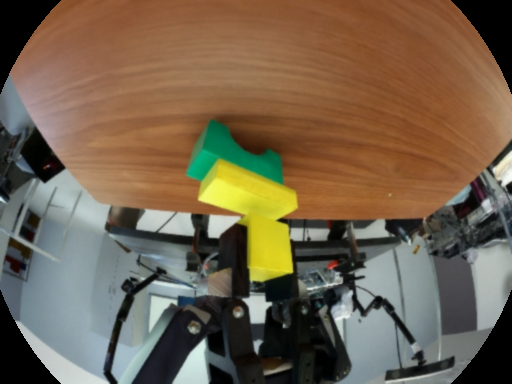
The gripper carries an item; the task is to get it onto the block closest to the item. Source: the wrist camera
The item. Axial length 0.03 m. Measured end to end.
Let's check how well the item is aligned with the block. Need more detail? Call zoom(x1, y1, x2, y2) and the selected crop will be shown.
zoom(140, 130, 340, 330)
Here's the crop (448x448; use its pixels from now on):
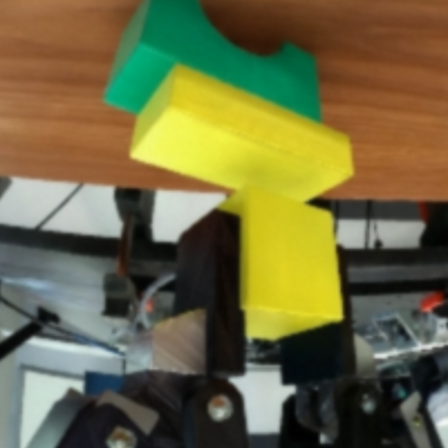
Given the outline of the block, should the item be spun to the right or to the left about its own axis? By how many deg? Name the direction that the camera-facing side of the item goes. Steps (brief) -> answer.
Across its leading end, its midline runs from (214, 205) to (300, 231)
Matched to the block, that would run from (213, 206) to (300, 231)
So it's rolled about 1° to the right
Answer: Left, 1°
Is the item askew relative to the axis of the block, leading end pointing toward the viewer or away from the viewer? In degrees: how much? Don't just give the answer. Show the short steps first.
If it were straight, the item would be seen about 68° from end-on
It's seen about 63° from end-on
Its back end leans 68 - 63 = 5° toward the viewer, so its leading end points away from the viewer
Answer: Away, 5°
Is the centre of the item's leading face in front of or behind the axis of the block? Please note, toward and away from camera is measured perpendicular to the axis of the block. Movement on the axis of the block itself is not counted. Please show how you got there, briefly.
Leading end at (259, 219), block at (244, 168)
Gap along the axis ≈ 14.5 mm
Pushed straight on, it lands at (260, 173)
Its miss has a component of 5.1 px away from the viewer
Scale that way ≈ 1.67 px/mm
Offset = 5.1 / 1.67 = 3.1 mm
Answer: Behind
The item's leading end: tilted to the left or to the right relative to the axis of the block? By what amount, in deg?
Left, 2°
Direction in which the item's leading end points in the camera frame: [-0.03, -0.79, 0.61]
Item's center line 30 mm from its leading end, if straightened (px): (259, 328)
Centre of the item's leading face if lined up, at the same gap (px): (243, 215)
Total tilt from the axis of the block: 5°
